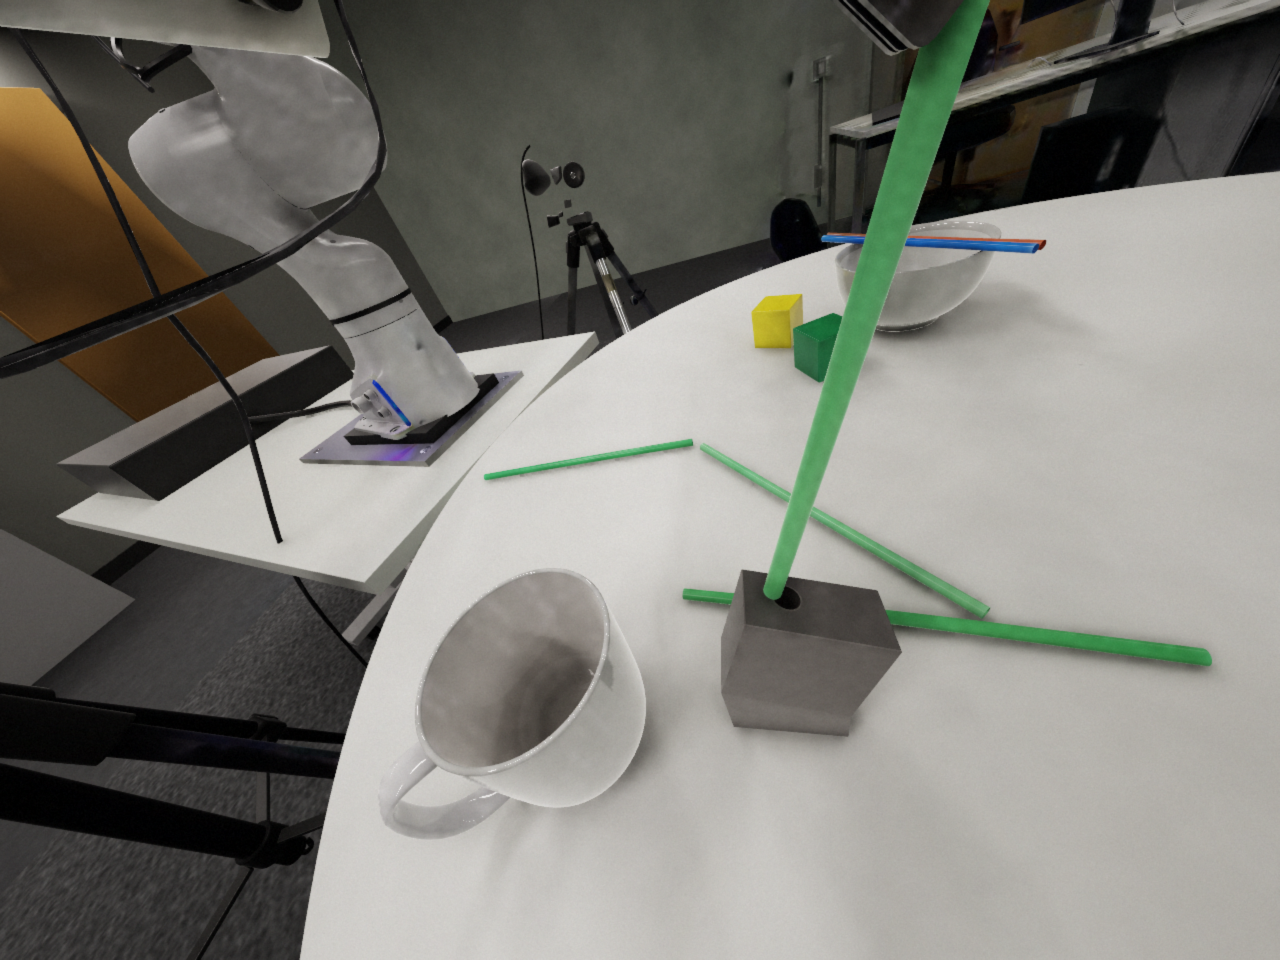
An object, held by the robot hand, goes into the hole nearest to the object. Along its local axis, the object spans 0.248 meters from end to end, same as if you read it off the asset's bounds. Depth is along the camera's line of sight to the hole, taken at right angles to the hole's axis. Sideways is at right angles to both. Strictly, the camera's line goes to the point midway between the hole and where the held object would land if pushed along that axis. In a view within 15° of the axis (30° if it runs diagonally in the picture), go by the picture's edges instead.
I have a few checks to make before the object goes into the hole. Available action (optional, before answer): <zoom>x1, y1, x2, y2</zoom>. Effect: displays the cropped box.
<zoom>710, 540, 810, 640</zoom>
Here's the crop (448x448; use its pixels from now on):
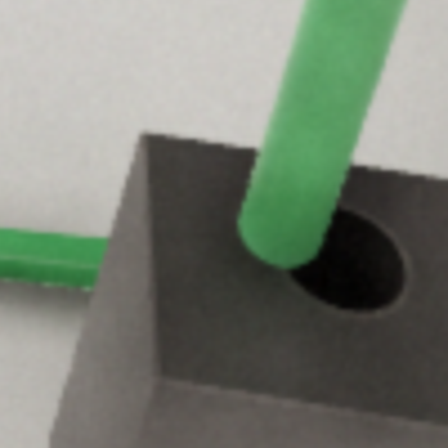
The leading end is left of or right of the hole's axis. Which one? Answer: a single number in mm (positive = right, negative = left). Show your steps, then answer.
Leading end at [280, 230], hole at [341, 257]
Gap along the axis ≈ 1.5 mm
Pushed straight in, it lands at [276, 240]
Its miss has a component of 66.7 px left
Scale that way ≈ 11.41 px/mm
Offset = 66.7 / 11.41 = 5.8 mm
So: -5.8
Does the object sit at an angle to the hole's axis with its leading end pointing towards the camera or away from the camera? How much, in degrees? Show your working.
If it were straight, the object would be seen about 43° from end-on
It's seen about 35° from end-on
Its rear end leans 43 - 35 = 8° towards the camera, so its leading end points away from the camera
So: 8° away
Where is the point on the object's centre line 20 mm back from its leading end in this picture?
[320, 104]
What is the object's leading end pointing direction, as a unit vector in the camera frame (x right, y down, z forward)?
[0.05, 0.74, 0.67]
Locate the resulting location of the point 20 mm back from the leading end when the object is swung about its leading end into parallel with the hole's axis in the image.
[336, 85]
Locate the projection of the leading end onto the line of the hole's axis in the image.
[345, 247]
